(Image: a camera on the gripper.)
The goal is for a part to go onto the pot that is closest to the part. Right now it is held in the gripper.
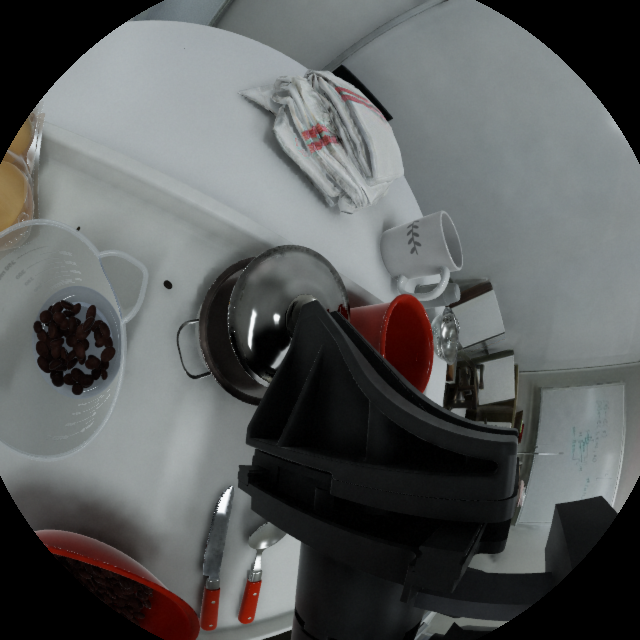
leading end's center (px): (298, 319)
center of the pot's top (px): (274, 330)
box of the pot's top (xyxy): [198, 255, 330, 406]
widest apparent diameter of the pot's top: 151 px
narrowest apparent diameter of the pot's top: 131 px
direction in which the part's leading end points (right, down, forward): [-0.65, -0.03, 0.76]
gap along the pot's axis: 14.9 mm
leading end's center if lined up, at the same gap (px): (286, 329)
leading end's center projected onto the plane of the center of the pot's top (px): (285, 321)
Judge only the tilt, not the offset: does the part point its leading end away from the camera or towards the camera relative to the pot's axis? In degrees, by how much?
away, 1°
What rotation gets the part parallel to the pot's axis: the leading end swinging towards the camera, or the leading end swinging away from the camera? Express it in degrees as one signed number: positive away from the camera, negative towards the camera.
-1
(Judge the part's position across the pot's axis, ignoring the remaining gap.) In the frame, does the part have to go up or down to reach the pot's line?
It has to go down in the frame.
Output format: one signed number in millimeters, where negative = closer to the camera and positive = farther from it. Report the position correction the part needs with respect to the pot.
-9.8
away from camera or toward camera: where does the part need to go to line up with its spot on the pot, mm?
toward camera, 9.8 mm
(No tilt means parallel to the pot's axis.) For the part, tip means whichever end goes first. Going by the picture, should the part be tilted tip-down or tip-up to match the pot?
tip-down
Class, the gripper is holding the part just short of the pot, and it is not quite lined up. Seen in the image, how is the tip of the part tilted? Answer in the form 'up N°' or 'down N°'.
up 7°
